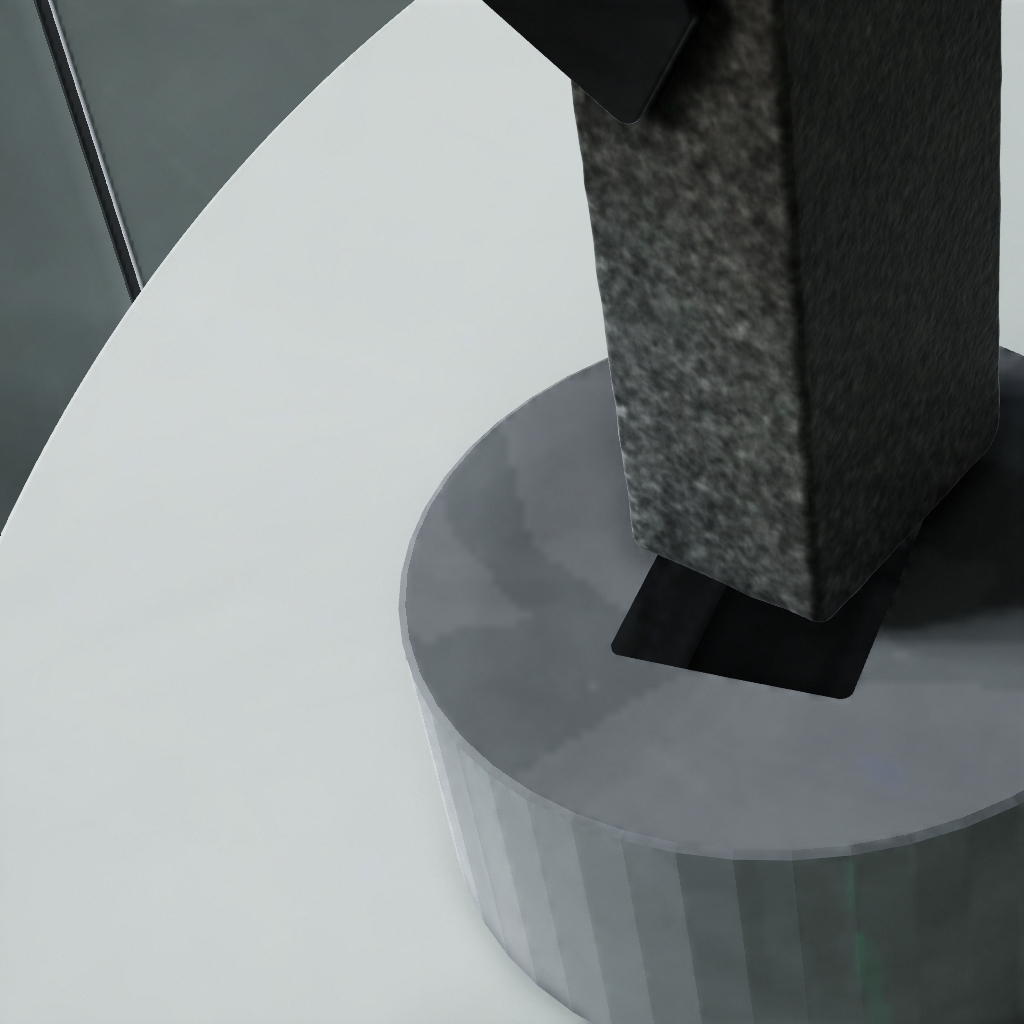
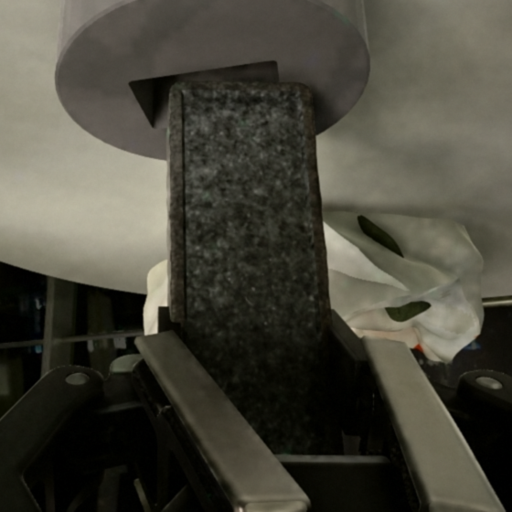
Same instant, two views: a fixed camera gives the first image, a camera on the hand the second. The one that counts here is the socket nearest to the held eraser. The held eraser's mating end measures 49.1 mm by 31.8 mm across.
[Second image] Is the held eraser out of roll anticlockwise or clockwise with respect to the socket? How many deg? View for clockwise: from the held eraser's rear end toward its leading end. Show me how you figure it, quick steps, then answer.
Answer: Across its leading end, its midline runs from (171, 103) to (294, 104)
Matched to the socket, that would run from (173, 112) to (296, 95)
So it's rolled about 16° clockwise
Answer: Clockwise, 16°
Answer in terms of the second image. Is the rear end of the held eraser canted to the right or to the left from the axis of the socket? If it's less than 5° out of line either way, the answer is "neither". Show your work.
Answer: Leading end at (233, 104)
50 mm back along its center line: (239, 233)
If it were straight, that would be at (236, 233)
The difference has a component of 2.7 px to the right
At about 2.95 px/mm, that's 2.7 / 2.95 = 0.9 mm
Its rear end leans asin(0.9 / 50) = 1° that way, so its leading end points to the left
Answer: neither
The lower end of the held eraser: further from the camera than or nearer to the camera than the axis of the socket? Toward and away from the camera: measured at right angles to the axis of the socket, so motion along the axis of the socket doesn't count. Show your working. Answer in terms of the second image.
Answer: The second image: leading end at (233, 104), socket at (207, 98)
The first image: leading end at (819, 499), socket at (784, 549)
Let g be the gap along the axis, d the offset away from the second image's camera, and s the offset to the right in the second image
s ≈ 9.3 mm
In the second image it looks 2.4 mm out along the axis: 0.85 g + 0.53 d - 0.01 s = 2.4
In the first image it looks 5.6 mm across the axis (right is positive): 0.87 d + 0.49 s = 5.6
Solving: g = 2.2 mm, d = 1.2 mm
Answer: Further
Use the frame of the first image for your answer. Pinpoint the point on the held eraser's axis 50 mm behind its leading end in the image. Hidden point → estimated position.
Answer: (801, 206)
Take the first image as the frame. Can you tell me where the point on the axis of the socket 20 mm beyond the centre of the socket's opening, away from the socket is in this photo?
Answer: (774, 441)
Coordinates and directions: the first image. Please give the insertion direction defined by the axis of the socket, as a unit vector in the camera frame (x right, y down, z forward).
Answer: [0.15, 0.74, 0.65]
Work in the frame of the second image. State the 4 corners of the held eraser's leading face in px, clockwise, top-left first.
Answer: (173, 78), (307, 79), (284, 126), (170, 125)
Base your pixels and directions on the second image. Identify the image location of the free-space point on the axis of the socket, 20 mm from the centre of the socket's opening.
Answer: (208, 147)
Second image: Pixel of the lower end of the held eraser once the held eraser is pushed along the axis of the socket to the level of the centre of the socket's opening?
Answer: (233, 99)
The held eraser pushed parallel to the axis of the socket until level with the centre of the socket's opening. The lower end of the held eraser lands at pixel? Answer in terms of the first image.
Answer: (820, 511)
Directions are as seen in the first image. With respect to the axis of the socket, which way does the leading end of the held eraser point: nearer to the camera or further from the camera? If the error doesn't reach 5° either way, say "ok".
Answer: ok
